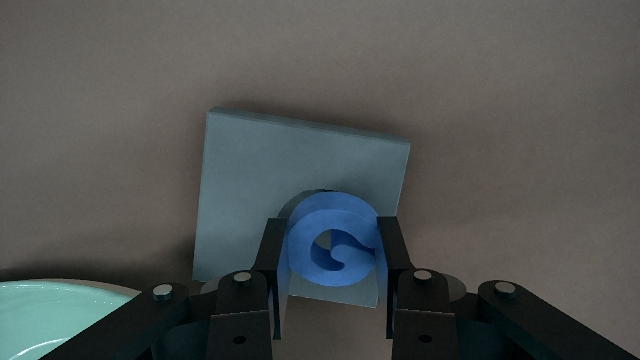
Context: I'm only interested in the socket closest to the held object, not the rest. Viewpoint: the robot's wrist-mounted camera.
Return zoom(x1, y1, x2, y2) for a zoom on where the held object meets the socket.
zoom(230, 120, 440, 330)
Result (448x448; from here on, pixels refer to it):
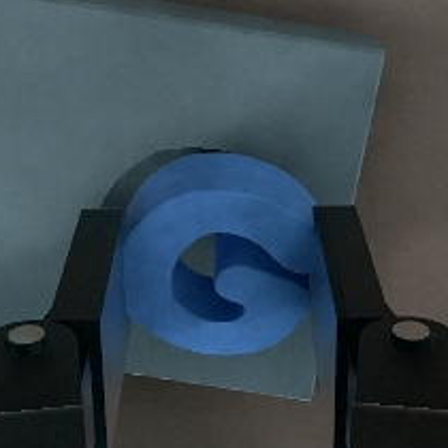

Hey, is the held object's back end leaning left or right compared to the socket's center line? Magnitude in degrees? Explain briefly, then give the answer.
Leading end at [218, 231]
10 mm back along its center line: [219, 267]
If it were straight, that would be at [218, 255]
The difference has a component of 1.1 px right
At about 6.44 px/mm, that's 1.1 / 6.44 = 0.2 mm
Its back end leans asin(0.2 / 10) = 1° that way, so its leading end points left
So: 1° right

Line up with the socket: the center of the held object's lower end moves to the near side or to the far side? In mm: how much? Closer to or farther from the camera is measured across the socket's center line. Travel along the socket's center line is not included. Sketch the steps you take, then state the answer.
Leading end at [218, 231], socket at [195, 240]
Gap along the axis ≈ 6.9 mm
Pushed straight in, it lands at [218, 215]
Its miss has a component of 25.2 px to the near side
Scale that way ≈ 5.45 px/mm
Offset = 25.2 / 5.45 = 4.6 mm
So: 4.6 mm to the far side

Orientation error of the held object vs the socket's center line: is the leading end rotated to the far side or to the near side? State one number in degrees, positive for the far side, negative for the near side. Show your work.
If it were straight, the held object would be seen about 22° from end-on
It's seen about 34° from end-on
Its back end leans 34 - 22 = 12° to the far side, so its leading end points to the near side
So: -12
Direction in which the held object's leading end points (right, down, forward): [0.02, -0.47, 0.88]
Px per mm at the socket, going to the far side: 5.4
